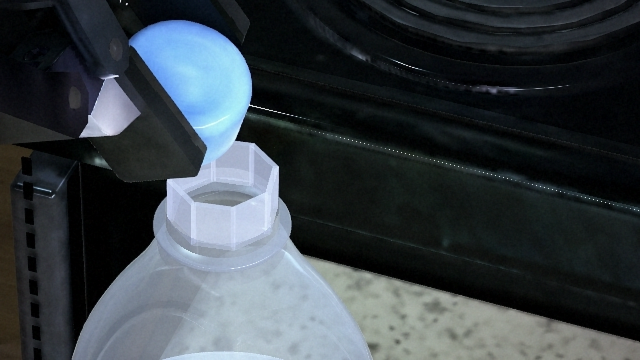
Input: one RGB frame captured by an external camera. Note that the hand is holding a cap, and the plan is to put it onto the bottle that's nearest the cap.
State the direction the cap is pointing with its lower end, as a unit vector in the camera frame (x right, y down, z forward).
[-0.26, 0.49, 0.83]
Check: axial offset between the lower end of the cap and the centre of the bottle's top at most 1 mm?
No
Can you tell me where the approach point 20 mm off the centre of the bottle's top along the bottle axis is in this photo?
[223, 108]
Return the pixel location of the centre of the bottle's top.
[223, 173]
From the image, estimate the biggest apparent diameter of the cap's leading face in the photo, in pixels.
140 px
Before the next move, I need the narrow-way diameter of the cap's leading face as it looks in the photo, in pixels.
115 px
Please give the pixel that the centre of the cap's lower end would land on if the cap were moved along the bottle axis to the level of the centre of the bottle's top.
[173, 173]
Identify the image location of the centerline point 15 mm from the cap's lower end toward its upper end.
[186, 74]
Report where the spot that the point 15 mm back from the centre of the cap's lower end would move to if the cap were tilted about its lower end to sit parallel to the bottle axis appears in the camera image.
[171, 57]
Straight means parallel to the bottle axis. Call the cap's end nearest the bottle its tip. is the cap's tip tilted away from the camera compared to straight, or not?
yes
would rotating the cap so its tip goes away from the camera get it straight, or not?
no
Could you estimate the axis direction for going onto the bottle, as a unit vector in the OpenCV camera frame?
[-0.02, 0.76, 0.65]
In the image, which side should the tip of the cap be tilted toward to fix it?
Right
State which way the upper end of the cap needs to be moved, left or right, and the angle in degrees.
Left, 13 degrees
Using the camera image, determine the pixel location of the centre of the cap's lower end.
[172, 108]
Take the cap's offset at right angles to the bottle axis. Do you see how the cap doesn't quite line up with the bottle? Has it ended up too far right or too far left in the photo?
It's ended up too far left.
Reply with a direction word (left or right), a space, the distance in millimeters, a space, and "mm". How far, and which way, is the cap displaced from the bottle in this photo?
left 11.6 mm
